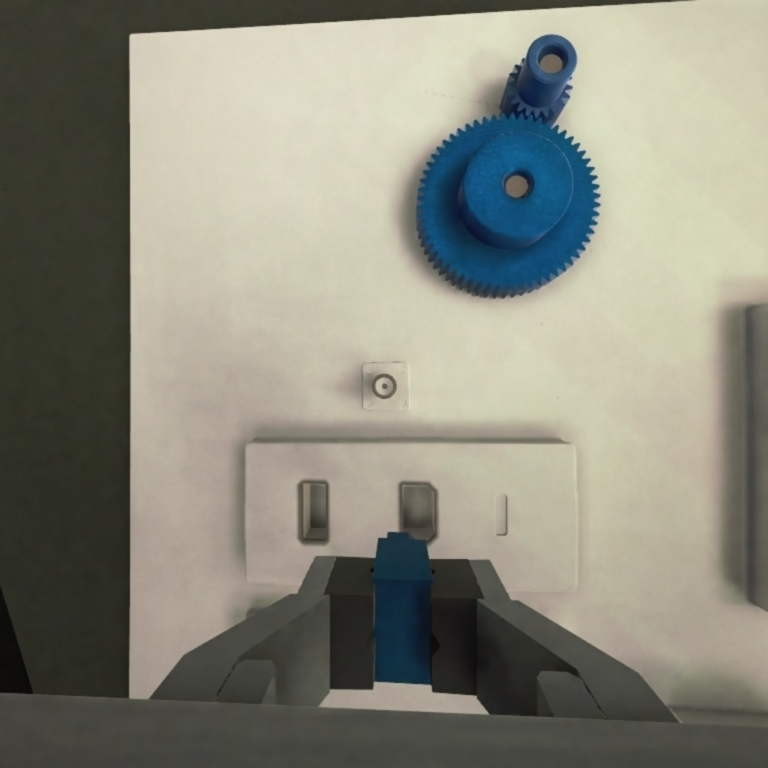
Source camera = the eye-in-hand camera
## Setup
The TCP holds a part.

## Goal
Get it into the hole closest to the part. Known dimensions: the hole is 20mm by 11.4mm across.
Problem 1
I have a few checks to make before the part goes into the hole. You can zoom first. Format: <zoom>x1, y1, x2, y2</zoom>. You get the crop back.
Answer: <zoom>280, 460, 510, 690</zoom>
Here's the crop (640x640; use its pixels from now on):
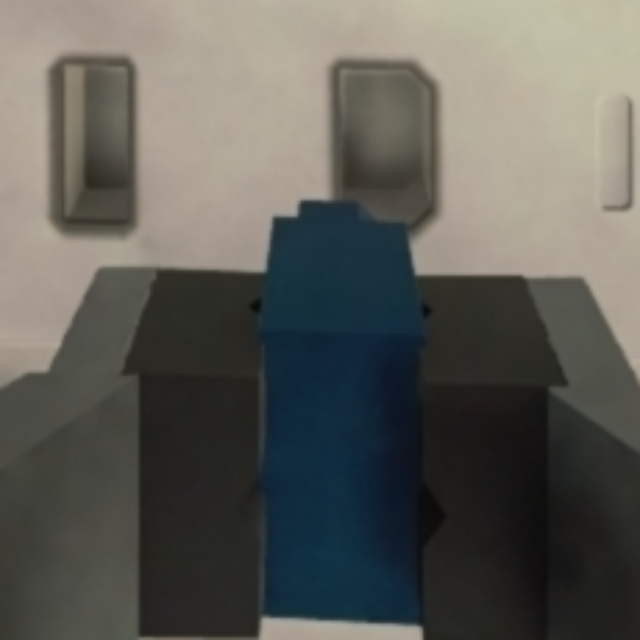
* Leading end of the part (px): [338, 284]
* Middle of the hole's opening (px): [386, 149]
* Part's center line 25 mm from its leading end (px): [342, 471]
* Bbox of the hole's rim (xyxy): [340, 69, 432, 229]
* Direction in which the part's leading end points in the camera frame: [0.04, -0.02, 1.00]
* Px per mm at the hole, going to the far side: 8.0
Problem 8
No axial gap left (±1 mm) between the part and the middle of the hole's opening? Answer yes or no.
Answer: No
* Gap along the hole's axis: 26.5 mm
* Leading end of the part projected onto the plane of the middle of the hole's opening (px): [338, 176]
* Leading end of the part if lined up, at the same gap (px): [400, 249]
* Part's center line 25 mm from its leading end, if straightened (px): [338, 463]
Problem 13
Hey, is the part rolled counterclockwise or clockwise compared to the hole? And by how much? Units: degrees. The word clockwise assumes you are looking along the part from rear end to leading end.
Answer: Clockwise, 1.0°
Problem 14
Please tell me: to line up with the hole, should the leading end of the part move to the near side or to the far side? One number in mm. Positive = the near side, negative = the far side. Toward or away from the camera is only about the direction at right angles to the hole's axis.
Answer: 3.1
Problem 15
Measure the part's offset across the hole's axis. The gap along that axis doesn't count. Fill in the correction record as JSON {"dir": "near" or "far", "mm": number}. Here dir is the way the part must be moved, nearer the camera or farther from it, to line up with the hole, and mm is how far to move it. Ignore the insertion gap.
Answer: {"dir": "near", "mm": 3.1}
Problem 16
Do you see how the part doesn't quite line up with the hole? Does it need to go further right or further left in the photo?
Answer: It needs to go further right.
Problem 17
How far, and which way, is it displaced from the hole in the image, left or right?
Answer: 6.3 mm left
